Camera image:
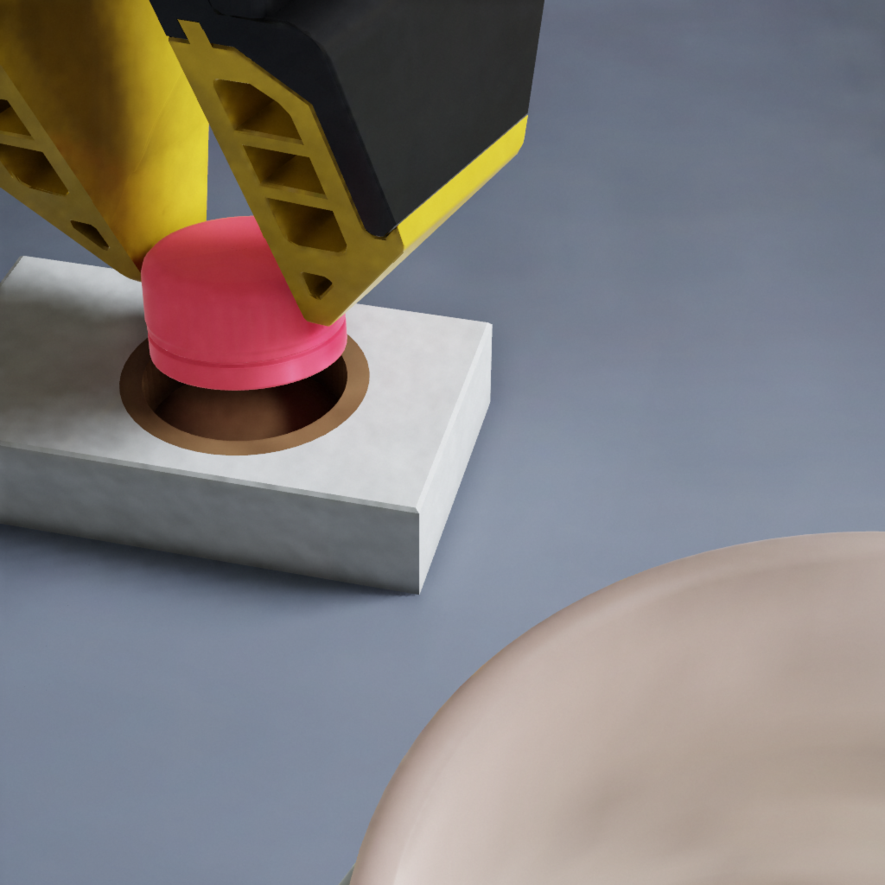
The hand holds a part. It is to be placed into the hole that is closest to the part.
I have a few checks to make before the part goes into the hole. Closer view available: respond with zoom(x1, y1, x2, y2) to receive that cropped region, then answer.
zoom(30, 170, 370, 510)
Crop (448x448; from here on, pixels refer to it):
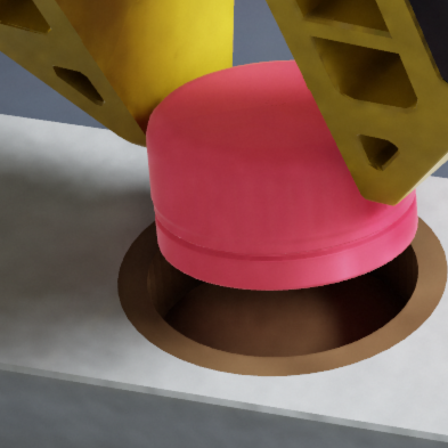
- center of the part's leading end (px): [288, 232]
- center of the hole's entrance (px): [283, 272]
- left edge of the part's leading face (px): [158, 242]
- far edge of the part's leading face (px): [285, 178]
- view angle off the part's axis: 64.4 degrees
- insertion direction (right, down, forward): [-0.01, 0.78, 0.62]
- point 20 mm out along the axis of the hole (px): [273, 133]
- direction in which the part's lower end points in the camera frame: [0.03, 0.88, 0.48]
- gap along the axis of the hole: 2.8 mm
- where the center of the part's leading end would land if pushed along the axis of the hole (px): [289, 251]
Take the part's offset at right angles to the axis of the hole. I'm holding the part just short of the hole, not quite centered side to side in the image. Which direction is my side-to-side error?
Rightward.
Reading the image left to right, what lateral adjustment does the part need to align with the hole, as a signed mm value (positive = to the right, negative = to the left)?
-1.0 mm
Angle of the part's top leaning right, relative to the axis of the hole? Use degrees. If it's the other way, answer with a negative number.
-0.9
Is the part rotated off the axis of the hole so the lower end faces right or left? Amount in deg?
0.9 degrees right
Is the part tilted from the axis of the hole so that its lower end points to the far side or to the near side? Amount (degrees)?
10.1 degrees to the near side
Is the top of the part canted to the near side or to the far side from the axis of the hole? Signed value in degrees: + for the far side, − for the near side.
10.1
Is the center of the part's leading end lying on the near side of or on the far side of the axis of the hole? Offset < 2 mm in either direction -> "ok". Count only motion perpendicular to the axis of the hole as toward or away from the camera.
far side
